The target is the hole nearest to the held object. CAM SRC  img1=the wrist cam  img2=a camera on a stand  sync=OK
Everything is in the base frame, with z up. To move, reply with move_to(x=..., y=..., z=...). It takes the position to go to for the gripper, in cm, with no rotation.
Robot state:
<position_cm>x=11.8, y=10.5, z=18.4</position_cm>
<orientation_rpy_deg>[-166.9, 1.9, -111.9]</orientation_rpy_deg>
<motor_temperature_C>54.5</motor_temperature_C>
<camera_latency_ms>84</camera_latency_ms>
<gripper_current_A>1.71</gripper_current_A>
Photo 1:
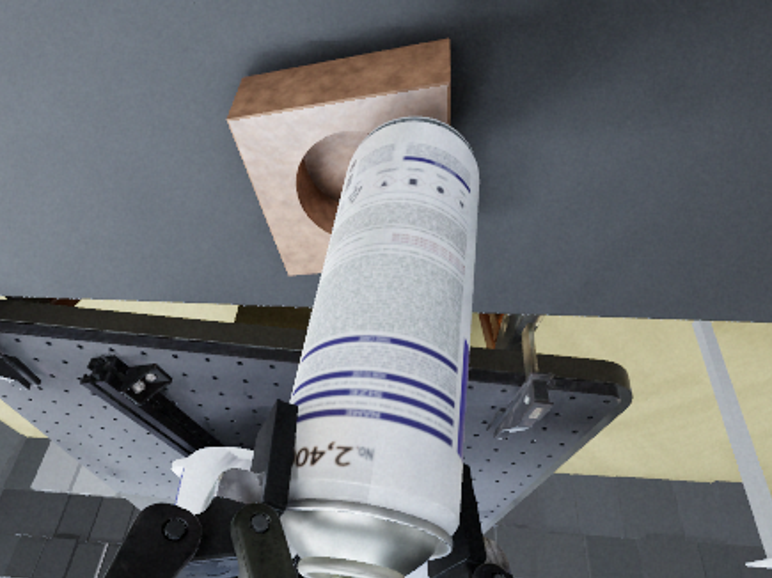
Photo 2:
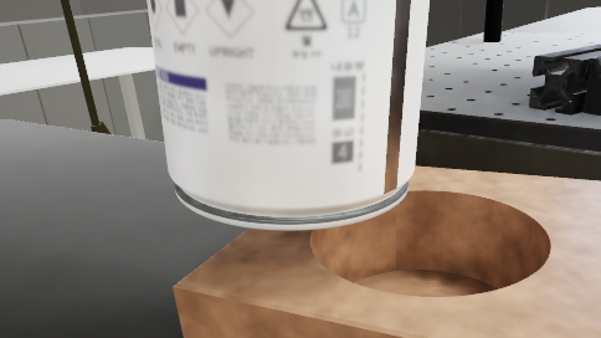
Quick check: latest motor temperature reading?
54.5 C
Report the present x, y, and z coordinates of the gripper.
x=11.8, y=10.5, z=18.4
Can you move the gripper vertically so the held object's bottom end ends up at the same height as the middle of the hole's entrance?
move_to(x=11.8, y=10.5, z=16.8)
